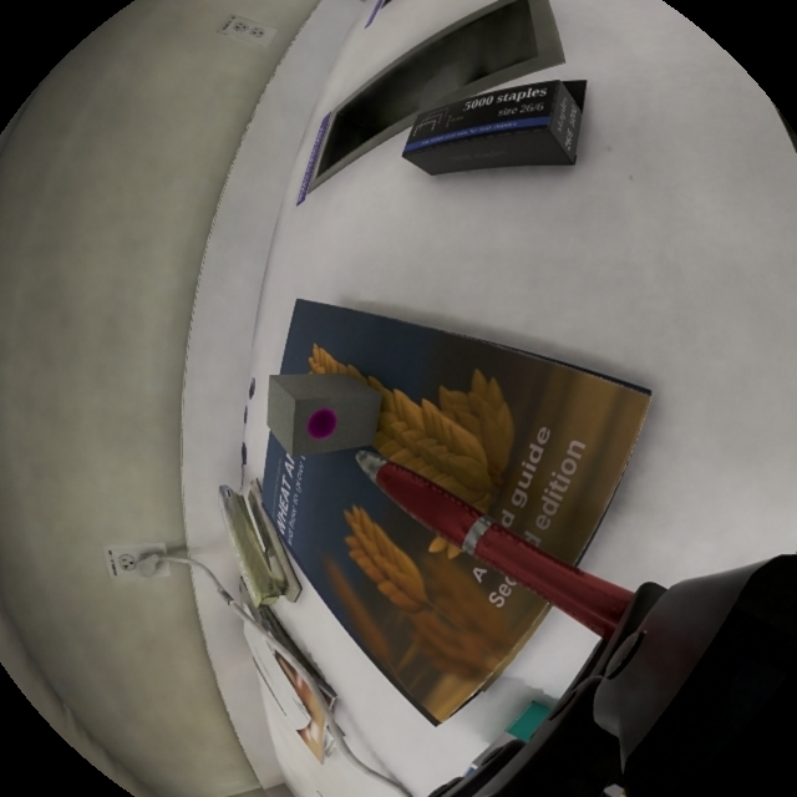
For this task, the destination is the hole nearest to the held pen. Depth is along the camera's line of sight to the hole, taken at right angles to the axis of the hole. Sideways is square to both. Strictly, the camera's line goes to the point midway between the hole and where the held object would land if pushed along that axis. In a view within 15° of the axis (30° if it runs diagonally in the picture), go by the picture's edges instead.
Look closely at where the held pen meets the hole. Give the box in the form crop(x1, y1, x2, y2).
crop(270, 350, 440, 520)
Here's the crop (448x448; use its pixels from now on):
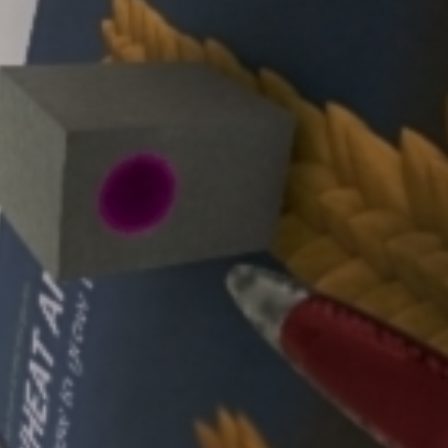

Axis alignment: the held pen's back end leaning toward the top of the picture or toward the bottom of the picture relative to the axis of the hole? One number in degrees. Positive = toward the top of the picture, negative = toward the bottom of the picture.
+4

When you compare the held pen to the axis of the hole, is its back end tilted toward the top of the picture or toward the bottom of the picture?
Up

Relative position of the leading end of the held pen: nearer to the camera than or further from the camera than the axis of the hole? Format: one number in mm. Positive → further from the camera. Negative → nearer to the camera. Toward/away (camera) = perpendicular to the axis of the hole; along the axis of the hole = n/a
+3.7

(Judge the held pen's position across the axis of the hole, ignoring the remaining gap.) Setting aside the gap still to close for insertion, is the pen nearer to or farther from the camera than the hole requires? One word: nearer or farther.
farther
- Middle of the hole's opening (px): (138, 194)
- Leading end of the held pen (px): (236, 276)

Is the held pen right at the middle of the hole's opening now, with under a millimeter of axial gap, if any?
No
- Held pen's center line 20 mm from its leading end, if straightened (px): (322, 349)
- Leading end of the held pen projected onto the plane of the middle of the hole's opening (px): (154, 204)
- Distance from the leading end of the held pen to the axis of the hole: 3.7 mm
